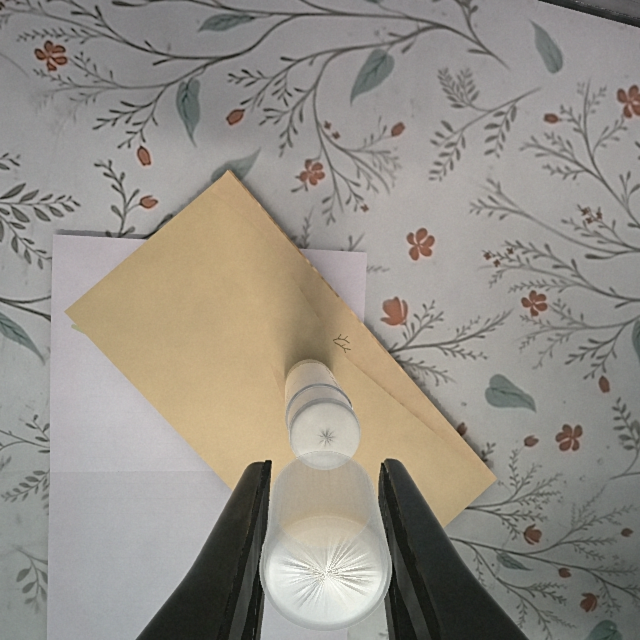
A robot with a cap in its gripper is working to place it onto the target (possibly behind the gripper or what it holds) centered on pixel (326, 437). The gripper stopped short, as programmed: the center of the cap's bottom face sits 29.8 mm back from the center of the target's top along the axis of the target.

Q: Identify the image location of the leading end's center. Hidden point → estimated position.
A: [323, 500]
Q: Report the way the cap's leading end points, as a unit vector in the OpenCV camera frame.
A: [-0.01, -0.14, 0.99]
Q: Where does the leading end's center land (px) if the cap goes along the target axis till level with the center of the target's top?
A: [314, 457]
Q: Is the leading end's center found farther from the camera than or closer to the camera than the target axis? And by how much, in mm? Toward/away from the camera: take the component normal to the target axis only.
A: Farther, 5 mm
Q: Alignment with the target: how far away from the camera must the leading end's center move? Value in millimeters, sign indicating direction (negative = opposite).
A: -5
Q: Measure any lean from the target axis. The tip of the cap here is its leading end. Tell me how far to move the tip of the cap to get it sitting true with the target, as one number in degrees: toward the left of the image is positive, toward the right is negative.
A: 5°
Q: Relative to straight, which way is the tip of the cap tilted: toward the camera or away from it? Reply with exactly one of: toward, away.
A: toward
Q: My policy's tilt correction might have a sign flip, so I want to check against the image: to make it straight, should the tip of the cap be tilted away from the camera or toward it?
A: The tip should be tilted away from the camera.
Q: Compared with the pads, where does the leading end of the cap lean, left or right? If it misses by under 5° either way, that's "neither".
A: neither
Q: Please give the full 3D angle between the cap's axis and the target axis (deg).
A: 7°
